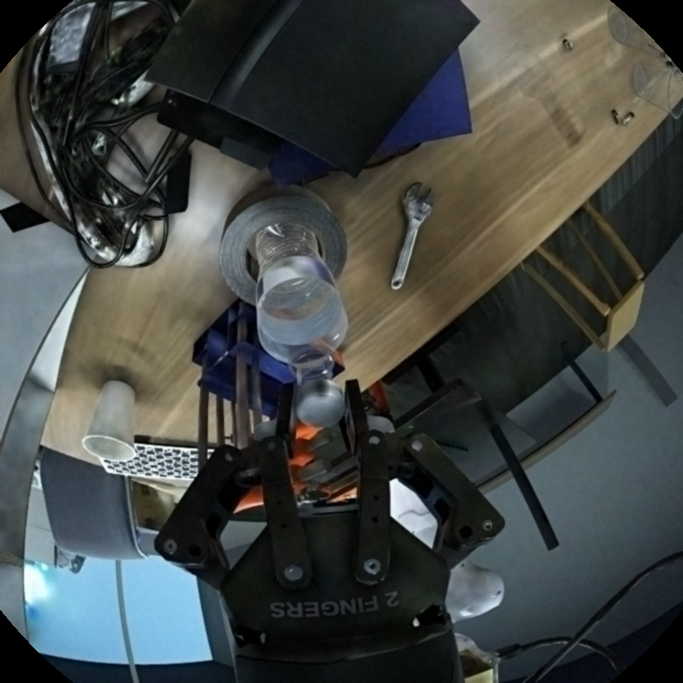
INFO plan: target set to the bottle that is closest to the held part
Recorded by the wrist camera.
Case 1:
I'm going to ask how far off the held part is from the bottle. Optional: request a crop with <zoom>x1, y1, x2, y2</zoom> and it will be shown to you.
<zoom>270, 340, 370, 440</zoom>
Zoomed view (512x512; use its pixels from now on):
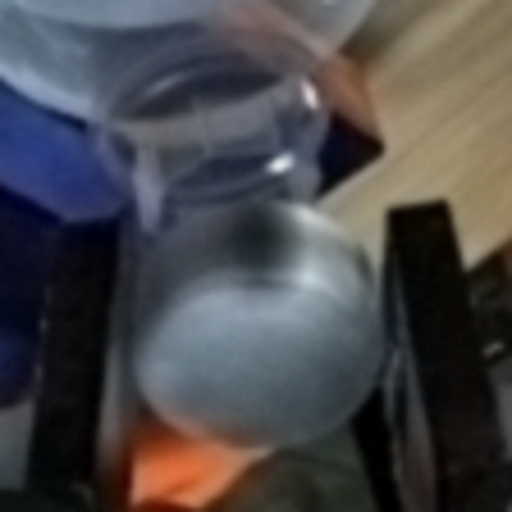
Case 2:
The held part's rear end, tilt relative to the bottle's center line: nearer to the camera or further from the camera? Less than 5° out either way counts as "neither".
Nearer
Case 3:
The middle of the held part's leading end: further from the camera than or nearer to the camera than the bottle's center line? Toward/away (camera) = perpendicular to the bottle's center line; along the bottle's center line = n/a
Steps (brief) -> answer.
Leading end at (255, 295), bottle at (233, 204)
Gap along the axis ≈ 15.5 mm
Pushed straight on, it lands at (227, 187)
Its miss has a component of 18.0 px nearer to the camera
Scale that way ≈ 5.16 px/mm
Offset = 18.0 / 5.16 = 3.5 mm
=> Nearer
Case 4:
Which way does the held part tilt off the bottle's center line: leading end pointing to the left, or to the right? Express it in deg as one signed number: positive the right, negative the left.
+8
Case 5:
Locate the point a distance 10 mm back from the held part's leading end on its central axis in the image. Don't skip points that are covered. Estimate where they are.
(258, 358)
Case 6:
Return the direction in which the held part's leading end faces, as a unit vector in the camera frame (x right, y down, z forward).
[-0.09, -0.51, 0.86]
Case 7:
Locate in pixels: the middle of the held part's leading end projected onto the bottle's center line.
(262, 311)
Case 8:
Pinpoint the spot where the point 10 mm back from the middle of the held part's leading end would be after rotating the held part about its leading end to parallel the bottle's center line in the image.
(275, 371)
